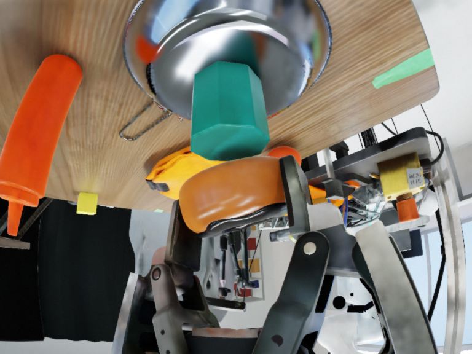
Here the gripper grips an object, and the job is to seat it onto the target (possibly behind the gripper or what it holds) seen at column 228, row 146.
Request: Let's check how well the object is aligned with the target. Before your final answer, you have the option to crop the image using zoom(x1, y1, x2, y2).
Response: zoom(150, 80, 340, 270)
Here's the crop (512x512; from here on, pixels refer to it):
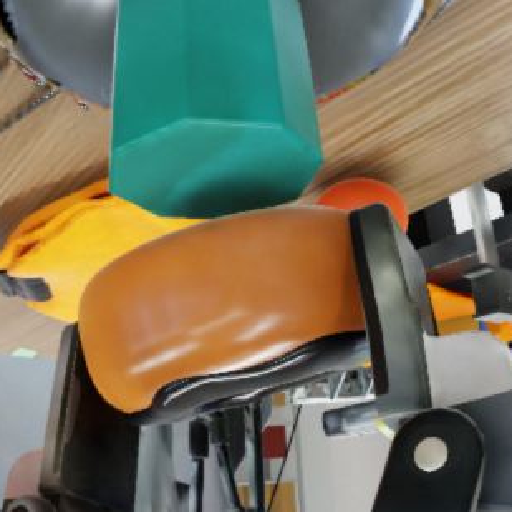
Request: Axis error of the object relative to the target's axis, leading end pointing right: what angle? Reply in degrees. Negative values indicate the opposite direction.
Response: -10.8
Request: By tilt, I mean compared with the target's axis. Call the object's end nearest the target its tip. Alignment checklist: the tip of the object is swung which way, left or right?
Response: left
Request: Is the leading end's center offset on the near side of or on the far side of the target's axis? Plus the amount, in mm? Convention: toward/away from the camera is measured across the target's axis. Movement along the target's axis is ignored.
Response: 14.8 mm to the far side
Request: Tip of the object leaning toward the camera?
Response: Yes
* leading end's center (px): [220, 257]
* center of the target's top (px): [212, 179]
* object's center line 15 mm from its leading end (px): [239, 330]
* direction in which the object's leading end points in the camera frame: [-0.24, -0.94, 0.25]
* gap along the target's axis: 9.7 mm
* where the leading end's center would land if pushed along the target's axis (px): [217, 212]
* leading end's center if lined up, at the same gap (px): [215, 228]
